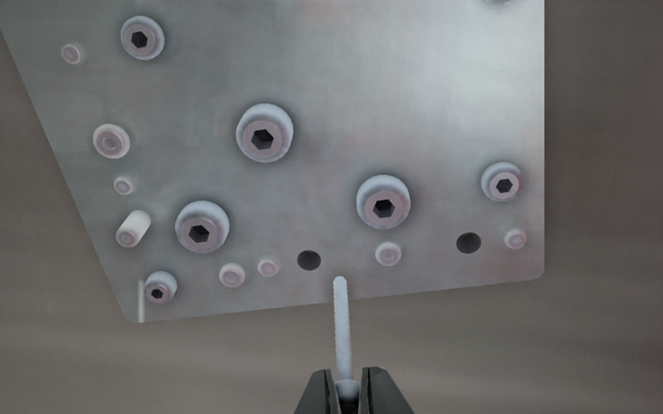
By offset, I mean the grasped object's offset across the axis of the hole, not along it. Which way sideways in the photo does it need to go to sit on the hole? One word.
left
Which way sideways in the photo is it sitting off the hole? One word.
right
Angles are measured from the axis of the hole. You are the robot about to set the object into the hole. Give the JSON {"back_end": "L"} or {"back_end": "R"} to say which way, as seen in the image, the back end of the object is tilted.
{"back_end": "R"}
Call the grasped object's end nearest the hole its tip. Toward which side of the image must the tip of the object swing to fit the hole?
Right
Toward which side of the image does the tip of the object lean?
Left
